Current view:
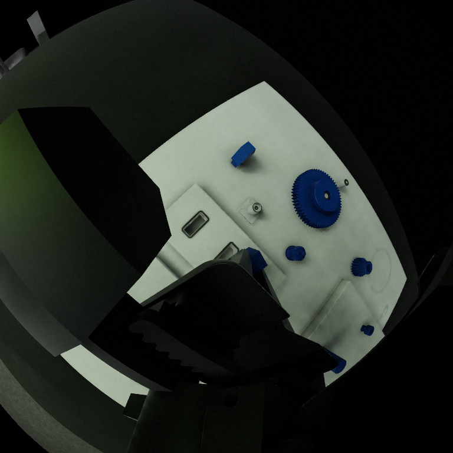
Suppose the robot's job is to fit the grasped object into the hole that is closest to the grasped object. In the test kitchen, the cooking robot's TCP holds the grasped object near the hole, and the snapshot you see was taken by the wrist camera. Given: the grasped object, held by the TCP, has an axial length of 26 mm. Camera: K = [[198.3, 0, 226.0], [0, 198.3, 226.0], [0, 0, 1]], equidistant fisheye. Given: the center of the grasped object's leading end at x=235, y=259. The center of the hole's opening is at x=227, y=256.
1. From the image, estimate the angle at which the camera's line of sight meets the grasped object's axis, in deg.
24
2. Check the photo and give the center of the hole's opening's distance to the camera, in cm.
16.2 cm
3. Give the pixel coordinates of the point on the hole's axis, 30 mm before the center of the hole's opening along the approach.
x=238, y=259
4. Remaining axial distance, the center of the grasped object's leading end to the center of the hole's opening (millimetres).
Can't tell exactly from nearly end-on: about 5 to 22 mm. A look from the side would settle it.
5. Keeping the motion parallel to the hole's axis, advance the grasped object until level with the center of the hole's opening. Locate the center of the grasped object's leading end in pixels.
x=230, y=258
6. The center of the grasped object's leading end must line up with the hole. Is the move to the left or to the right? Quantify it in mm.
2.5 mm left
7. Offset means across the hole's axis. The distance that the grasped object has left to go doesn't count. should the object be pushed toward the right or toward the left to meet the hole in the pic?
toward the left
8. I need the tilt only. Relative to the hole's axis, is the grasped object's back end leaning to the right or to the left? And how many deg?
Can't tell exactly from this view: somewhere between 36° left and 12° right. A closer look or another angle would help.
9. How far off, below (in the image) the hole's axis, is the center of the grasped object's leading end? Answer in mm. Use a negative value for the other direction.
1.3
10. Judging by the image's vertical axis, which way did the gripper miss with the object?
Down
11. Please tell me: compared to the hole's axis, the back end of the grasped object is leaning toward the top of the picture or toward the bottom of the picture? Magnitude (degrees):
Can't tell exactly from this view: probably between 30° up and 18° down. I'd look again from closer, or from another side.
